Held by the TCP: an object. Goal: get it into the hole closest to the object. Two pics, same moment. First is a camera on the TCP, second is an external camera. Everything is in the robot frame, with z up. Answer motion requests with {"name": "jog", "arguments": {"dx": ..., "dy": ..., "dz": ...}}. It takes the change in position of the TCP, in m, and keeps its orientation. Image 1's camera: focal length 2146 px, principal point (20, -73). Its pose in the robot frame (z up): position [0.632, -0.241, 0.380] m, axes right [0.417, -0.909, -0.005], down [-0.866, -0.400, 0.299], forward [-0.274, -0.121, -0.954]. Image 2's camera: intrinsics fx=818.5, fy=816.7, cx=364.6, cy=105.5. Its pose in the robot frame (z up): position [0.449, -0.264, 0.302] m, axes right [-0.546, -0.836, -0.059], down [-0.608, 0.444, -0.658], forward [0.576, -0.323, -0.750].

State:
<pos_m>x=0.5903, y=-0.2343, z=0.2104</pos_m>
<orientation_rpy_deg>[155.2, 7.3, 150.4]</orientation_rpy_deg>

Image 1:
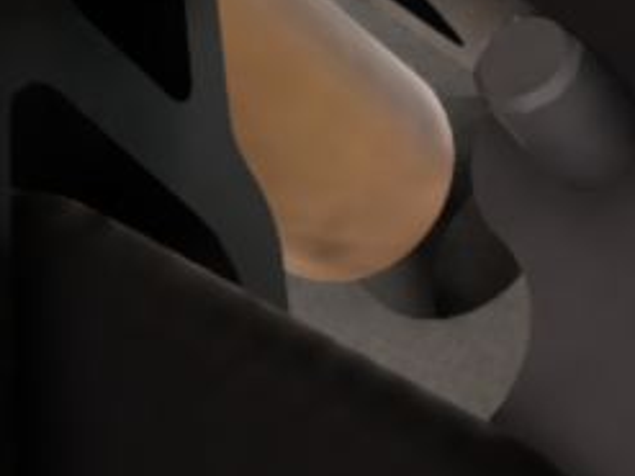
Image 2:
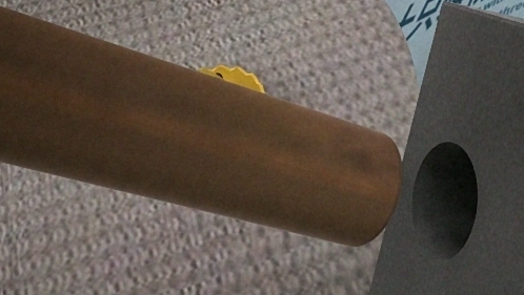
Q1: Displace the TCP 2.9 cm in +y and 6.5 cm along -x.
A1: {"name": "jog", "arguments": {"dx": -0.0650, "dy": 0.0290, "dz": 0.0000}}
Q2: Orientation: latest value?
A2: [155.2, 7.3, 150.4]
